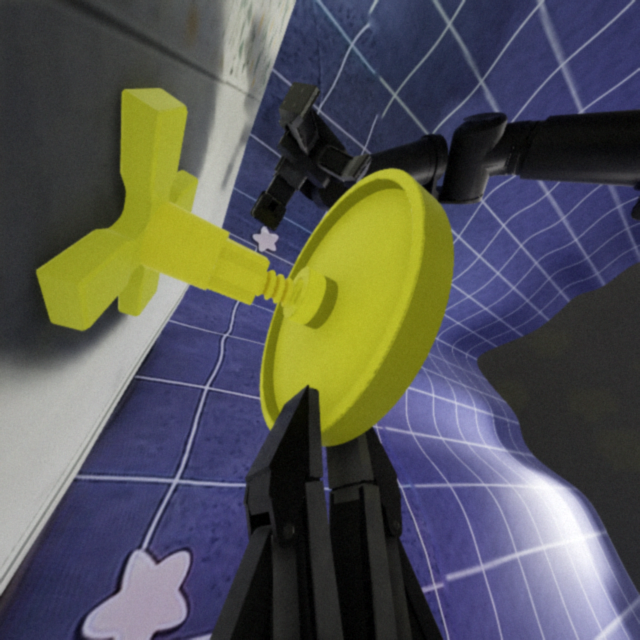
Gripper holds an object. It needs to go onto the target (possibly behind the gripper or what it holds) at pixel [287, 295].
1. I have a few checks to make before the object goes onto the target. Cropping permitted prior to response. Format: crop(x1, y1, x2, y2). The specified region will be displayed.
crop(270, 230, 370, 330)
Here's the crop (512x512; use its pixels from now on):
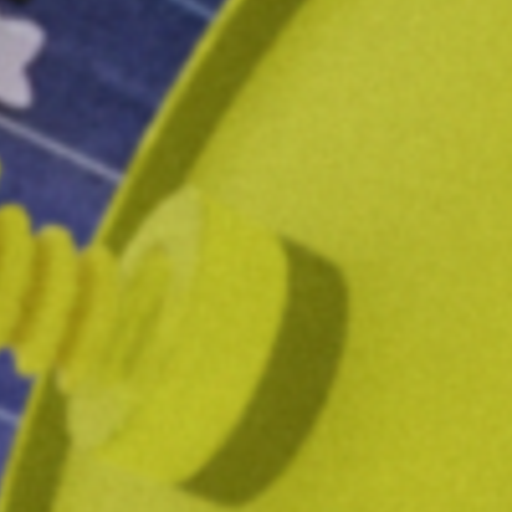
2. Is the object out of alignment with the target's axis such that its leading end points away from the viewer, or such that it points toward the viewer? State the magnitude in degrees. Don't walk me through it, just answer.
away, 1°
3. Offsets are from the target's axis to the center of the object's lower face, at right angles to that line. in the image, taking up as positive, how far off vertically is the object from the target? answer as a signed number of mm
+4.3 mm
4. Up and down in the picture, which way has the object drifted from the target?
Up
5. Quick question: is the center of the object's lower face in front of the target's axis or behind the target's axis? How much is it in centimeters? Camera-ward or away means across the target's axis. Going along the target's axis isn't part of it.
Can't tell exactly from this view: somewhere between 1.50 cm in front and 0.30 cm in front. I'd look again from closer, or from another side.
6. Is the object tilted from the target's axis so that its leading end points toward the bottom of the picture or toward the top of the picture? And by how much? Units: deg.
down, 1°
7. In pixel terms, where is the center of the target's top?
x=90, y=333
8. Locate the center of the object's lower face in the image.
x=130, y=319
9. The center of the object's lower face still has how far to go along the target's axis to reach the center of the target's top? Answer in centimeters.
0.28 cm
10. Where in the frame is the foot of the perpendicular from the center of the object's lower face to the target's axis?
x=107, y=341
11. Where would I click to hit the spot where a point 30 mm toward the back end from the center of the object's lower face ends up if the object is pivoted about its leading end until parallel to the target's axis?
x=298, y=396
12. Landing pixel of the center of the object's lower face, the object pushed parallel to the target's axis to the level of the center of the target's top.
x=113, y=311
